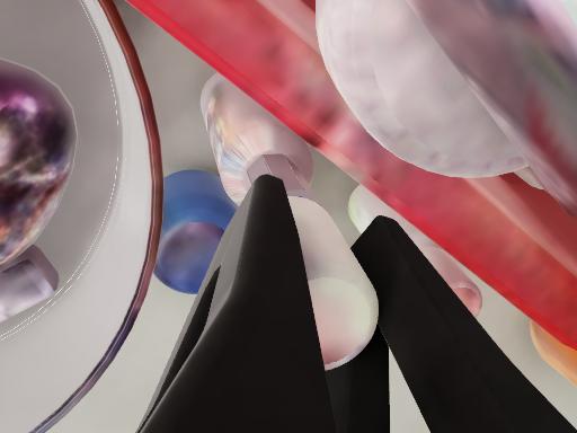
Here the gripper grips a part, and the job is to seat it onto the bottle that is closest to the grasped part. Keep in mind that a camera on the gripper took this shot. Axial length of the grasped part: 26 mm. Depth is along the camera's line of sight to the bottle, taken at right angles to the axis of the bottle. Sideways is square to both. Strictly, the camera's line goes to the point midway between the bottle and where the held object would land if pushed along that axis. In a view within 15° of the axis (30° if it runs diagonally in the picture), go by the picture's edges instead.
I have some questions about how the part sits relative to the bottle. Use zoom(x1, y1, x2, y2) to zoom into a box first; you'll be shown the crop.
zoom(100, 60, 430, 390)
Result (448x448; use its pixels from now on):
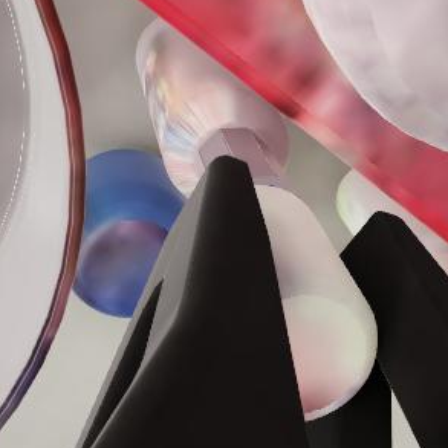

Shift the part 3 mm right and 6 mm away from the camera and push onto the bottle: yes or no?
Yes. It's already straight, so go ahead.
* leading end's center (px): (251, 244)
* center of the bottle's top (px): (259, 215)
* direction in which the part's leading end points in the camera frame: [-0.18, -0.39, 0.90]
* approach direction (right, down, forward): [-0.19, -0.39, 0.90]
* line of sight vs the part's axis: 27.0°
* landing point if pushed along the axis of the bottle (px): (226, 186)
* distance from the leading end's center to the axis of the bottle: 7 mm
